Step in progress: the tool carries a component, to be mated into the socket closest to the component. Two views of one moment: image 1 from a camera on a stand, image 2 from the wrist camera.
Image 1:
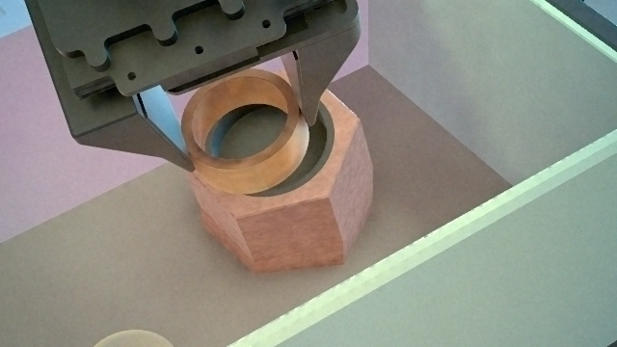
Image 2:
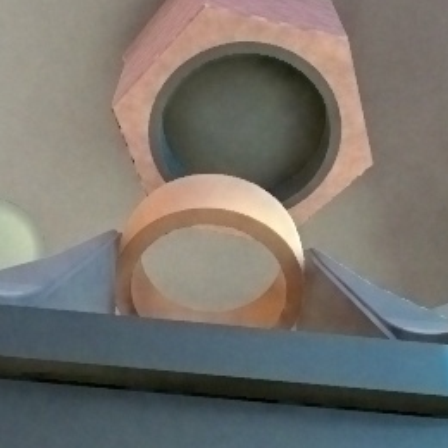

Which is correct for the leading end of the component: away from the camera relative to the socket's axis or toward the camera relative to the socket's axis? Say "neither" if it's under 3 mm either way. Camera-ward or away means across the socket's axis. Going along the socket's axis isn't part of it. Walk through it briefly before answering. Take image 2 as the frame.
Image 2: leading end at (211, 253), socket at (244, 137)
Image 1: leading end at (250, 143), socket at (269, 139)
Let g be the gap along the axis, d the offset away from image 2's camera, and s the offset to the right in image 2
s ≈ -8.2 mm
In image 2 it looks 25.8 mm out along the axis: 0.42 g + 0.91 d + 0.05 s = 25.8
In image 1 it looks 0.9 mm out along the axis: 0.56 g - 0.82 d + 0.09 s = 0.9
Solving: g = 26.9 mm, d = 16.4 mm
Answer: Away
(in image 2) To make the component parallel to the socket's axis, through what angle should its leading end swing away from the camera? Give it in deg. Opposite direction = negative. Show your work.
Leading end at (211, 253)
10 mm back along its center line: (209, 277)
If it were straight, that would be at (210, 279)
The difference has a component of 1.6 px toward the camera
At about 3.72 px/mm, that's 1.6 / 3.72 = 0.4 mm
Its back end leans asin(0.4 / 10) = 2° that way, so its leading end points away from the camera
Answer: -2
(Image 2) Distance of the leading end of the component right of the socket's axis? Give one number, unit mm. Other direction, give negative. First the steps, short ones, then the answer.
Leading end at (211, 253), socket at (244, 137)
Gap along the axis ≈ 27.0 mm
Pushed straight in, it lands at (212, 195)
Its miss has a component of 32.3 px left
Scale that way ≈ 3.95 px/mm
Offset = 32.3 / 3.95 = 8.2 mm
Answer: -8.2
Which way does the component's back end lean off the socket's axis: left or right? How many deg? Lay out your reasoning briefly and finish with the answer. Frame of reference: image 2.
Leading end at (211, 253)
10 mm back along its center line: (209, 277)
If it were straight, that would be at (210, 279)
The difference has a component of 1.0 px left
At about 4.6 px/mm, that's 1.0 / 4.6 = 0.2 mm
Its back end leans asin(0.2 / 10) = 1° that way, so its leading end points right
Answer: Left, 1 degree
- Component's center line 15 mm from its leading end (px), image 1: (239, 118)
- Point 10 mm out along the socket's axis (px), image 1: (263, 124)
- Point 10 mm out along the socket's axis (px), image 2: (245, 155)
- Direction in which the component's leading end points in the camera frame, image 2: [0.04, -0.53, 0.85]
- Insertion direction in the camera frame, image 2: [0.02, -0.57, 0.82]
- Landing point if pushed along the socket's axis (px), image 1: (266, 183)
